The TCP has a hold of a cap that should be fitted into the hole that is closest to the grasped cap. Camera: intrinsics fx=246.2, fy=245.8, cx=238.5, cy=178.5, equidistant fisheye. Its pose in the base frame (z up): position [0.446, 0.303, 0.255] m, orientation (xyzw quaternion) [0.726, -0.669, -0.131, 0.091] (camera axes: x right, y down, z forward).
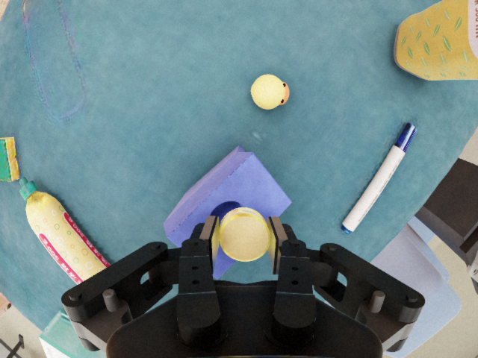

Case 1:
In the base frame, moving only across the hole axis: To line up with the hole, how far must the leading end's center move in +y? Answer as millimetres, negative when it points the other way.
2.1
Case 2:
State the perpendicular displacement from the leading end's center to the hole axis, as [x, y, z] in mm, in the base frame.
[-0.3, 2.1, 1.1]
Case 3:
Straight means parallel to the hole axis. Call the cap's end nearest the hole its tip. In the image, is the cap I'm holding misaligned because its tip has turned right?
Yes
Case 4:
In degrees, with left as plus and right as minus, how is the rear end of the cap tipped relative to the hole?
+21°
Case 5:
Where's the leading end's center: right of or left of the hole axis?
Right
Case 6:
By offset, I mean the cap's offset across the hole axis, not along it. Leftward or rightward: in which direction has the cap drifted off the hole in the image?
Rightward
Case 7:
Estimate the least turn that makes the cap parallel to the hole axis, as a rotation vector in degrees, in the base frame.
[21, -4, -7]
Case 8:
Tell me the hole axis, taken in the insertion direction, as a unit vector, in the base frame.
[-0.21, 0.41, -0.89]
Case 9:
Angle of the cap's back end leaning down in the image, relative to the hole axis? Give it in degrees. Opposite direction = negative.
-6
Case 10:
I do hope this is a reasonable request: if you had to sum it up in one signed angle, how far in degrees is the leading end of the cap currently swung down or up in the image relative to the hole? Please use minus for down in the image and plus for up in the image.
-6°
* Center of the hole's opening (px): (229, 222)
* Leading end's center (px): (243, 230)
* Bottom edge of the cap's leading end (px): (243, 253)
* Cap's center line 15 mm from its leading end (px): (243, 235)
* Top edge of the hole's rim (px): (229, 200)
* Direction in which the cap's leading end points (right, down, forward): [0.00, -0.01, 1.00]
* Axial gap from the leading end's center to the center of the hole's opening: 21.4 mm
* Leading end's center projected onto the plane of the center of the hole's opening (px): (232, 222)
